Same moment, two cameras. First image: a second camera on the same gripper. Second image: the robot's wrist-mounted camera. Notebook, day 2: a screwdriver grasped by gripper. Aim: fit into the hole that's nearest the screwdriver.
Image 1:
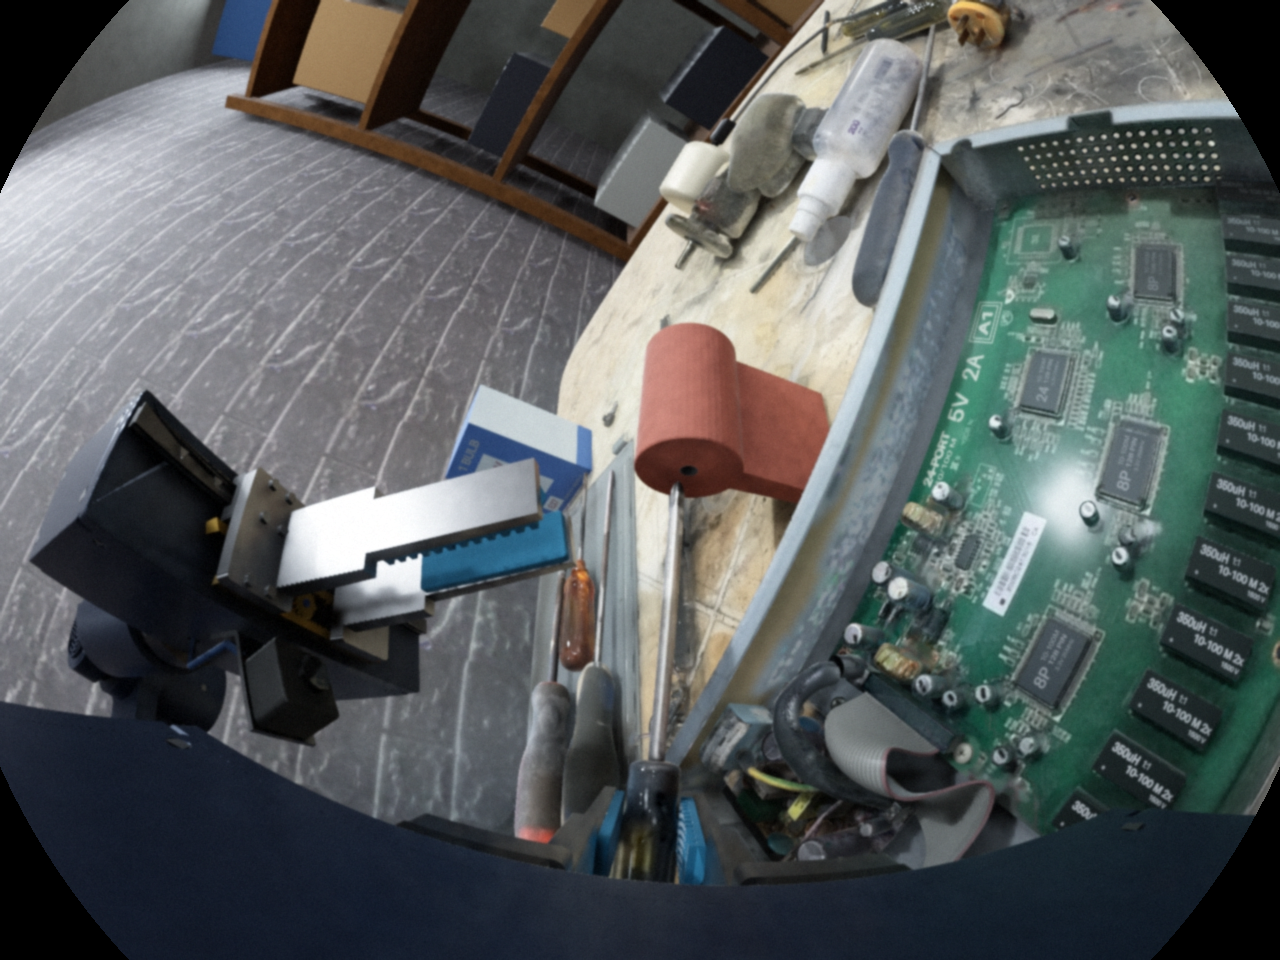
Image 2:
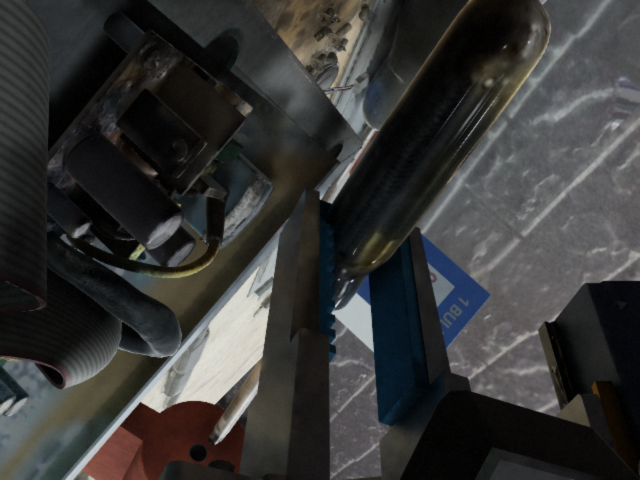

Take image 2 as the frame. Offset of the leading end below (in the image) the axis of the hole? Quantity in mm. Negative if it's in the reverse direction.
-2.9

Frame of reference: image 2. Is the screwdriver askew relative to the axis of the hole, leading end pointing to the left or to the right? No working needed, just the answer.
left

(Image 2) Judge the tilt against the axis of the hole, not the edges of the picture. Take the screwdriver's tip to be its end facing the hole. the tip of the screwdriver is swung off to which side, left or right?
left

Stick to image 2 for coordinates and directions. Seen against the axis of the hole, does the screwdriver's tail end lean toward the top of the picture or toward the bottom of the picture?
up

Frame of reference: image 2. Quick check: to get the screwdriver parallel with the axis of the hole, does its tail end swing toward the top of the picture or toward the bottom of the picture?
down

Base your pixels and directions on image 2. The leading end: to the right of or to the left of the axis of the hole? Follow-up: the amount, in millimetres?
right, 3.9 mm

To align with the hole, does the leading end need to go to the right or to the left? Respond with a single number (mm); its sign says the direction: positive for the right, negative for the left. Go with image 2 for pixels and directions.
-3.9
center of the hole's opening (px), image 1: (688, 470)
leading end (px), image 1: (678, 481)
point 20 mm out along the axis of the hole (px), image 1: (687, 519)
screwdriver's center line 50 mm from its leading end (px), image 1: (668, 615)
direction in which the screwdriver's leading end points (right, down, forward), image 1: [0.09, -0.88, 0.47]
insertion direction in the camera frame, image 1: [0.07, -0.85, 0.53]
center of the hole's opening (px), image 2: (198, 453)
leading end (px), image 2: (211, 443)
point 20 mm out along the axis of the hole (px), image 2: (212, 432)
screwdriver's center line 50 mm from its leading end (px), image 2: (258, 377)
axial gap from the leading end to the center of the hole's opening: 3.0 mm
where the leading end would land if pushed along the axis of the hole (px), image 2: (209, 446)
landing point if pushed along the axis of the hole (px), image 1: (678, 475)

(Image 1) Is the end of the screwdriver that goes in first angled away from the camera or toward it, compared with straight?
toward
